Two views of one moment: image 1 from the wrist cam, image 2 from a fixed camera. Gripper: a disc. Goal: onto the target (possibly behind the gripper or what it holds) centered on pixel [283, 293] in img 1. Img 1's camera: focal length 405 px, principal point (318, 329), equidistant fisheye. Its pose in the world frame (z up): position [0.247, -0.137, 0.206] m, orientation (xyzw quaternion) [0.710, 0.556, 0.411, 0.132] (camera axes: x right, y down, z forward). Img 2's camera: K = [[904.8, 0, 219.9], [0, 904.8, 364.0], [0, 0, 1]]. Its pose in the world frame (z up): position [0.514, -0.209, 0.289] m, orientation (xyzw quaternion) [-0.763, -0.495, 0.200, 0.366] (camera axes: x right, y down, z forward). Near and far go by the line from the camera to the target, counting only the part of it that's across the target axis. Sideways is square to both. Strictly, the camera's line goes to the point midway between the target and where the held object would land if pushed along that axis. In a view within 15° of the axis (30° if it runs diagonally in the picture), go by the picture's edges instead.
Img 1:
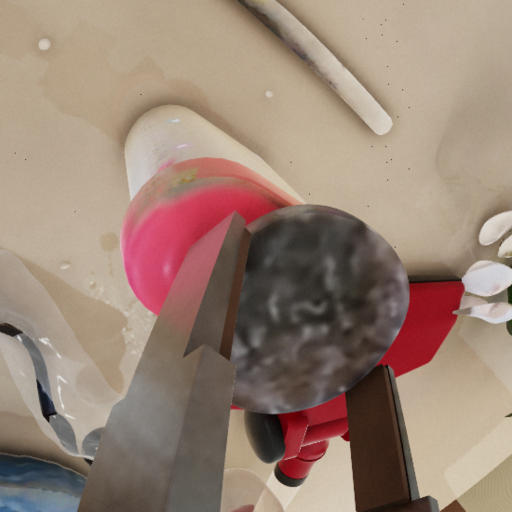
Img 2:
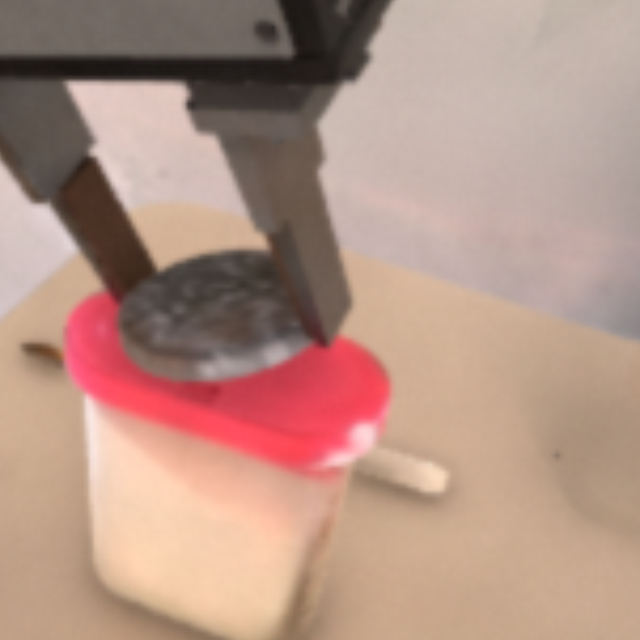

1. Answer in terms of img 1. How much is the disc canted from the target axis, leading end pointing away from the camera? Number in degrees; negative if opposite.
14.5
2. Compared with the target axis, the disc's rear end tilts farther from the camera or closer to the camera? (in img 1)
closer
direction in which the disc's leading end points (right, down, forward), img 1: [-0.31, -0.51, 0.80]
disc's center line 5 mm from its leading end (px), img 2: (226, 306)
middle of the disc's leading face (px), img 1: (298, 315)
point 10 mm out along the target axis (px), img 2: (227, 323)
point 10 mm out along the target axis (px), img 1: (296, 313)
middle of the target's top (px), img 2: (225, 349)
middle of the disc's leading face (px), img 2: (229, 321)
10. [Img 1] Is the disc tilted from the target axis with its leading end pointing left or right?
right
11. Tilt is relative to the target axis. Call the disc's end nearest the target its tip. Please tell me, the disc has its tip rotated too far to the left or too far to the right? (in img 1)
Too far to the right.
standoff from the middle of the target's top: 11 mm
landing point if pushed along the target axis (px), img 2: (226, 349)
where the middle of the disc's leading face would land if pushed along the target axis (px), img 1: (284, 293)
